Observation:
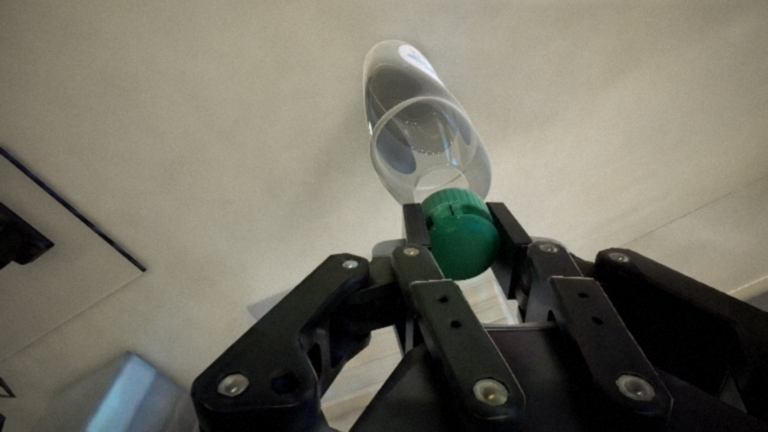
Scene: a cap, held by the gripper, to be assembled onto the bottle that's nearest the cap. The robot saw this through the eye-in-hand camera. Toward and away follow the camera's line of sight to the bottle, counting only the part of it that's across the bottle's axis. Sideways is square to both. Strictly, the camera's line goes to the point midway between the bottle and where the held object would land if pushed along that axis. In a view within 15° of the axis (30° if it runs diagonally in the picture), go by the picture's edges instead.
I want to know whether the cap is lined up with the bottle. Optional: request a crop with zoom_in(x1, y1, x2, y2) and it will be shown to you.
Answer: zoom_in(380, 140, 540, 300)
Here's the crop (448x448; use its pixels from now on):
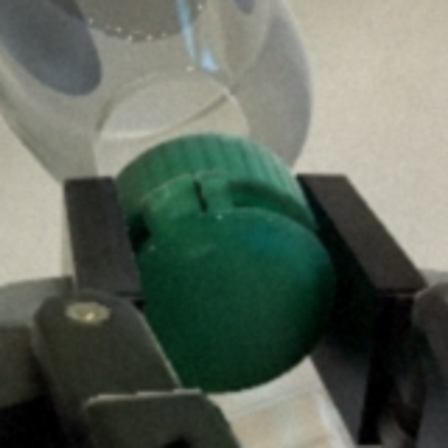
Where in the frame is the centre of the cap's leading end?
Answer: (199, 225)
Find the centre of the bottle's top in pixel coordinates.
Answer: (168, 138)
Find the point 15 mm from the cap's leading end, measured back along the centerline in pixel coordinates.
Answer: (219, 284)
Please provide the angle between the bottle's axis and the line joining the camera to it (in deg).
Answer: 28
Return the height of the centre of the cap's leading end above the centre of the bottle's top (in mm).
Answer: 18.2
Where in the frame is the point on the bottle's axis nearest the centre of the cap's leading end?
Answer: (188, 196)
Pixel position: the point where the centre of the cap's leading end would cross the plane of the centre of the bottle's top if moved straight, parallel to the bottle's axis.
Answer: (179, 165)
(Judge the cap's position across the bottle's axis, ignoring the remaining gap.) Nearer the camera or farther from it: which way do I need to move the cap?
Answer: Nearer the camera.
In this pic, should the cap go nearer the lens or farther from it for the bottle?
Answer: Nearer
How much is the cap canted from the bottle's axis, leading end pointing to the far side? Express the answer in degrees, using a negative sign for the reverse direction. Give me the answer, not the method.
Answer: -1
